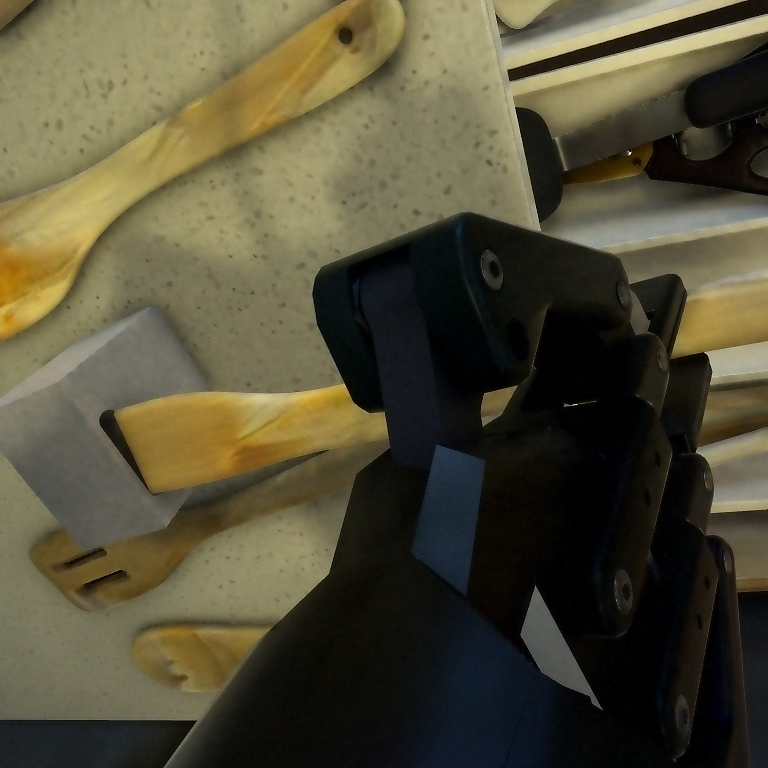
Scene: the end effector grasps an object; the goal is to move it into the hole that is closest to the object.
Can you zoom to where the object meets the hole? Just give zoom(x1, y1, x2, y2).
zoom(70, 310, 420, 660)
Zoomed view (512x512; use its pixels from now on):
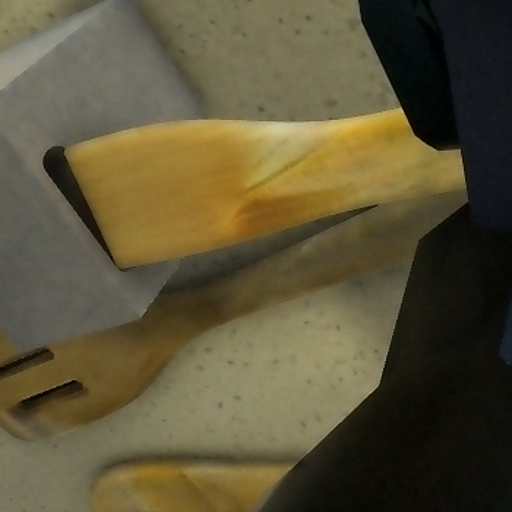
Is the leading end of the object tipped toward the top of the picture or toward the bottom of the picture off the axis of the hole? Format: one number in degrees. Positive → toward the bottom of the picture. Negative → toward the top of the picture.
-3
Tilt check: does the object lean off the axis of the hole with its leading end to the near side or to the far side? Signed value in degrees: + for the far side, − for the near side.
8
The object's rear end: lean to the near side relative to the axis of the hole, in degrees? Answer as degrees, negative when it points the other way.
8
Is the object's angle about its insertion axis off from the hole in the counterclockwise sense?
No.
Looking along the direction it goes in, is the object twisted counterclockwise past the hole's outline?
No.
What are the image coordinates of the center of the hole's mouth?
(93, 209)
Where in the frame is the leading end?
(94, 208)
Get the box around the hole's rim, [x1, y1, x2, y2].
[42, 145, 139, 272]
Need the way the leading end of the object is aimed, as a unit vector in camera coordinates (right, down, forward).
[-0.83, 0.22, 0.52]
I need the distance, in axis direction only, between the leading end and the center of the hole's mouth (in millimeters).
0.7
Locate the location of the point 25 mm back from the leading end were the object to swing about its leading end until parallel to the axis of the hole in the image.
(161, 184)
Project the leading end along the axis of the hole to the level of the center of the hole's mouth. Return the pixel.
(92, 208)
